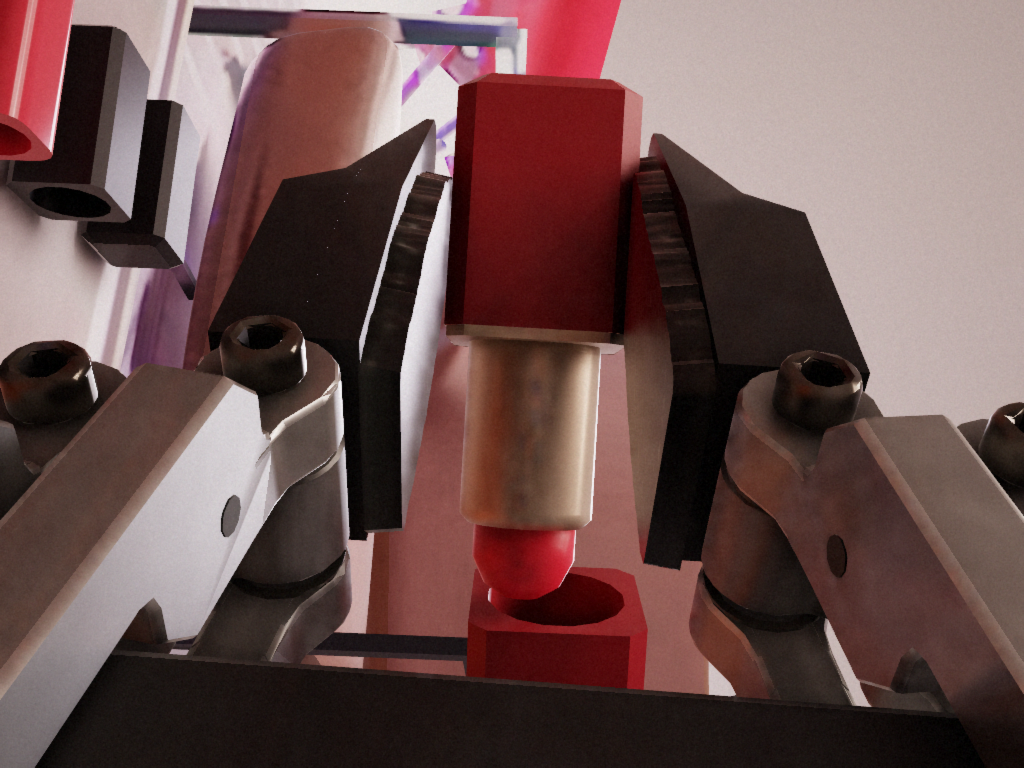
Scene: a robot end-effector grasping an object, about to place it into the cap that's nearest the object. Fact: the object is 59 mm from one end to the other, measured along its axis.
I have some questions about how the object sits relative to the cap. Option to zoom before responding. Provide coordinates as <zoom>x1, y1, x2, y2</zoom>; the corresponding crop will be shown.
<zoom>290, 200, 810, 720</zoom>
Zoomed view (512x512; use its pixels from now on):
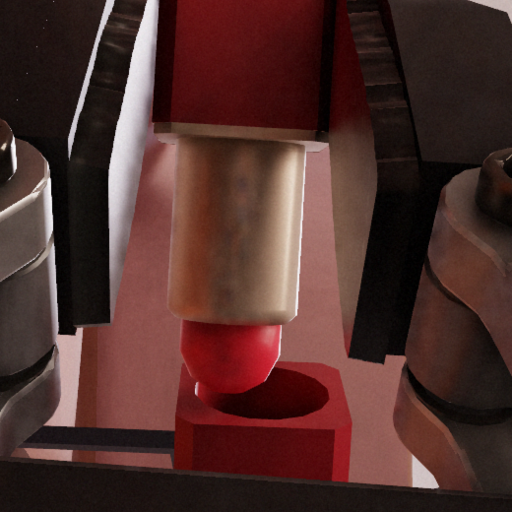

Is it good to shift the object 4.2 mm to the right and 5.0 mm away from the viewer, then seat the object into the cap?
No. Swing the object's tail end 14 degrees toward the viewer, pivoting on its leading end. Then make that move, and push it straight in.
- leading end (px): (227, 390)
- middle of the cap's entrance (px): (262, 391)
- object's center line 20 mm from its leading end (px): (236, 222)
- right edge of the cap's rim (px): (329, 394)
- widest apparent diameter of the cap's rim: 134 px
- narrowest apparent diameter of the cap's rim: 53 px
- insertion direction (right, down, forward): [-0.04, 0.98, 0.20]
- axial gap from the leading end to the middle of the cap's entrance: 2.0 mm
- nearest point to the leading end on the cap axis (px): (262, 376)
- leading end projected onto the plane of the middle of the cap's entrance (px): (226, 405)
